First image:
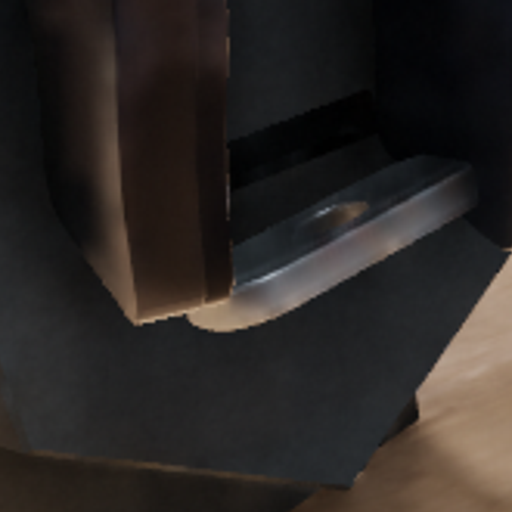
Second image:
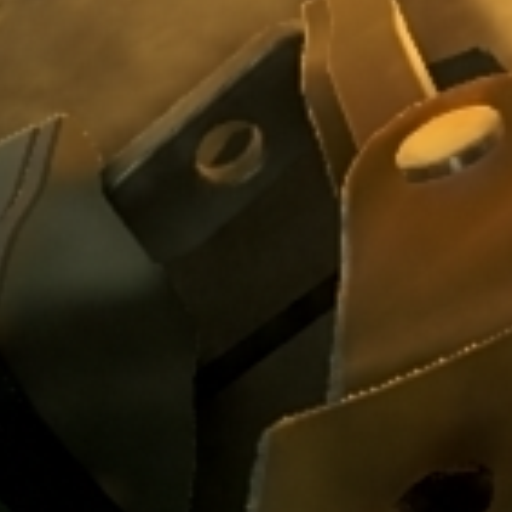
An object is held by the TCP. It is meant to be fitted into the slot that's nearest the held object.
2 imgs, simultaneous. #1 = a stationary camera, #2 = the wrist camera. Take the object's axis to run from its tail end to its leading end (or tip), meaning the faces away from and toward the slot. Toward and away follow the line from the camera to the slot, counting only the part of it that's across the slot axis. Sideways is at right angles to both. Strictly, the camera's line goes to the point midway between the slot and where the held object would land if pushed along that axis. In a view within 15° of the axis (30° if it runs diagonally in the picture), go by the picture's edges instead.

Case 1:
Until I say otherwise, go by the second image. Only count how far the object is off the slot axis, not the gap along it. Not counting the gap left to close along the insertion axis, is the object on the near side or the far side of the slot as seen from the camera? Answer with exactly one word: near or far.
far
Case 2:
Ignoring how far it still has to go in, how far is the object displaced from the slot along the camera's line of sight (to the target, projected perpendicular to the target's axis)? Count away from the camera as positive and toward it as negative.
+3.8 mm
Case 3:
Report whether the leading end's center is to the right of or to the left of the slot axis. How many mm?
Right, 3.9 mm
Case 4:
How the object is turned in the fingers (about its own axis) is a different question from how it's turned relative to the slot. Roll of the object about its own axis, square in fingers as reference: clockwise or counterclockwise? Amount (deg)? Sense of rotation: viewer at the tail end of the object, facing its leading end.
Counterclockwise, 13.3 degrees
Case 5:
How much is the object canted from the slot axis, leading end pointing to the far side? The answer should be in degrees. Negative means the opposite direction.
-1.5
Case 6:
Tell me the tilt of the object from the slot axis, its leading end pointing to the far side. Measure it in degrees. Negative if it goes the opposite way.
-1.5
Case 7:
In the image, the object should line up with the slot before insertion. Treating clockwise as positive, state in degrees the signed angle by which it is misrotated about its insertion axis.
-4.8°
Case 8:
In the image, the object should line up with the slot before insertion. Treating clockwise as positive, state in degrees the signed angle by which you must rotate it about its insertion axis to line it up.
+4.8°
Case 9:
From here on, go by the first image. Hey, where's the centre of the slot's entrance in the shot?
(249, 159)
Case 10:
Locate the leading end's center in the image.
(299, 233)
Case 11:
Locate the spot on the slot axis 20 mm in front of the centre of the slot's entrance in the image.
(394, 156)
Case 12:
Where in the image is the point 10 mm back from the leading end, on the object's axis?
(377, 240)
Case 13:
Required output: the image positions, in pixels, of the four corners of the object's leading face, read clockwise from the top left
(167, 280), (408, 152), (421, 189), (182, 319)
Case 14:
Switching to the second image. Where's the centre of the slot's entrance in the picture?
(315, 303)
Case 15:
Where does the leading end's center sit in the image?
(261, 182)
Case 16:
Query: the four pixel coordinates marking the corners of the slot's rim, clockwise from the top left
(194, 373), (425, 201), (441, 225), (204, 401)
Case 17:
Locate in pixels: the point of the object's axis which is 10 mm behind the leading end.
(186, 104)
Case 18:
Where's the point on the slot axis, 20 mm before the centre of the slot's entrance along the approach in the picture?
(167, 160)
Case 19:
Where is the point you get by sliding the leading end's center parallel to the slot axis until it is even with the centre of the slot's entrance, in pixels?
(327, 249)
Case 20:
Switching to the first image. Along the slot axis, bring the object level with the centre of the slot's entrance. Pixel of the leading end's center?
(233, 230)
